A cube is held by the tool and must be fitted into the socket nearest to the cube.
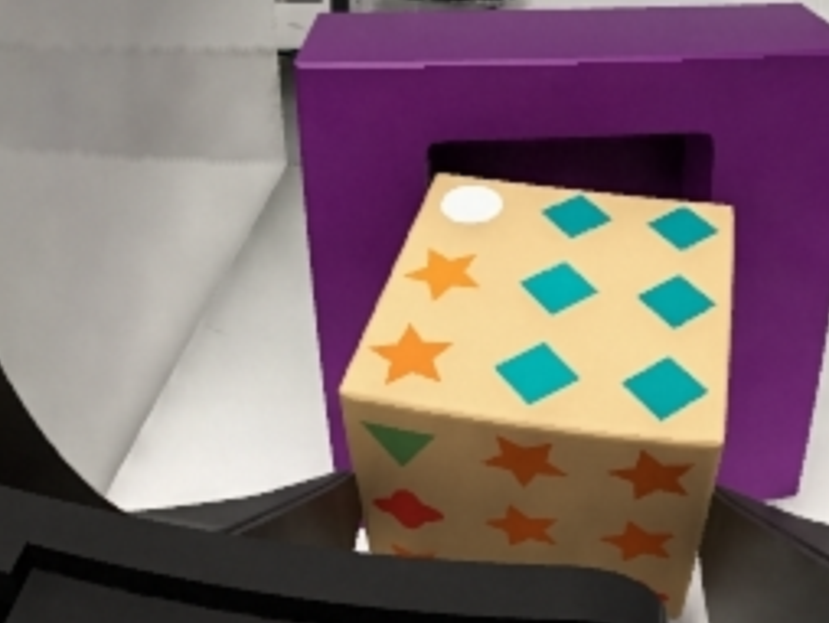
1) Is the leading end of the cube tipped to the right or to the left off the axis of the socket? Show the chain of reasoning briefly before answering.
Leading end at (577, 294)
50 mm back along its center line: (533, 489)
If it were straight, that would be at (618, 449)
The difference has a component of 93.7 px to the left
At about 6.1 px/mm, that's 93.7 / 6.1 = 15.4 mm
Its tail end leans asin(15.4 / 50) = 18° that way, so its leading end points to the right
=> Right

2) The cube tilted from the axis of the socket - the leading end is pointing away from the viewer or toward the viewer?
Toward

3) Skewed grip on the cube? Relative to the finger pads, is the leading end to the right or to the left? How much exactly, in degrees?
Right, 8 degrees

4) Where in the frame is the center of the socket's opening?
(570, 265)

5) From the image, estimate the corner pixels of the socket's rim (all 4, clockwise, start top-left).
(424, 140), (716, 130), (696, 367), (434, 382)

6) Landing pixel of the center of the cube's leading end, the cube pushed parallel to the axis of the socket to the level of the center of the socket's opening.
(569, 263)

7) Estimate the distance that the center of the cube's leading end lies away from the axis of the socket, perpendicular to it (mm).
0.6 mm
